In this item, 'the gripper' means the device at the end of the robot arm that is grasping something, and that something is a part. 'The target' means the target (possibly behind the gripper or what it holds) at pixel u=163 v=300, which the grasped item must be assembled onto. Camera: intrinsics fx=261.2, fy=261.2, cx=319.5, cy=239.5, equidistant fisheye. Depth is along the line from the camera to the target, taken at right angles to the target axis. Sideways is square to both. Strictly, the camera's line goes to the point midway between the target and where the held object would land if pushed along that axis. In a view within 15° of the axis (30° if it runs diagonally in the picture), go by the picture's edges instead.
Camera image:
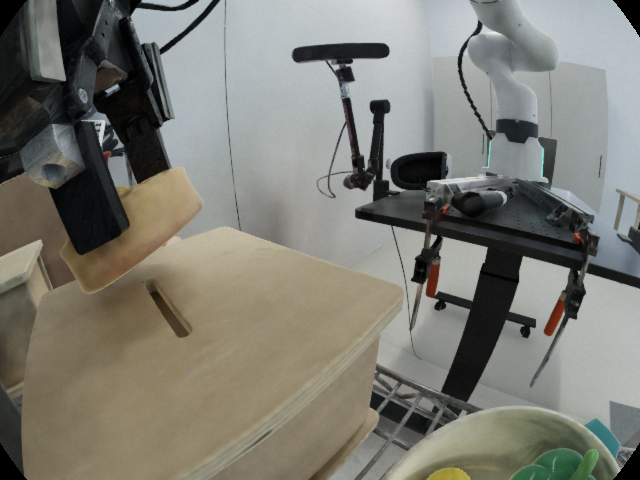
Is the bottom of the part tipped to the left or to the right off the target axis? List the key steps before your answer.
Bottom at (143, 246)
10 mm back along its center line: (132, 228)
If it were straight, that would be at (138, 226)
The difference has a component of 6.5 px to the left
At about 2.04 px/mm, that's 6.5 / 2.04 = 3.2 mm
Its top leans asin(3.2 / 10) = 19° that way, so its bottom points to the right
Answer: Right

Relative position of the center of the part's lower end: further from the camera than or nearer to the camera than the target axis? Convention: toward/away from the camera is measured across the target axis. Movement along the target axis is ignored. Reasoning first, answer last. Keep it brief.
Bottom at (143, 246), target at (163, 300)
Gap along the axis ≈ 20.5 mm
Pushed straight on, it lands at (155, 284)
Its miss has a component of 17.4 px further from the camera
Scale that way ≈ 0.96 px/mm
Offset = 17.4 / 0.96 = 18.1 mm
Answer: Further
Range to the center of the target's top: 12.2 cm
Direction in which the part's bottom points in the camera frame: [0.38, 0.82, 0.43]
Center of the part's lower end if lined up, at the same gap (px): (149, 258)
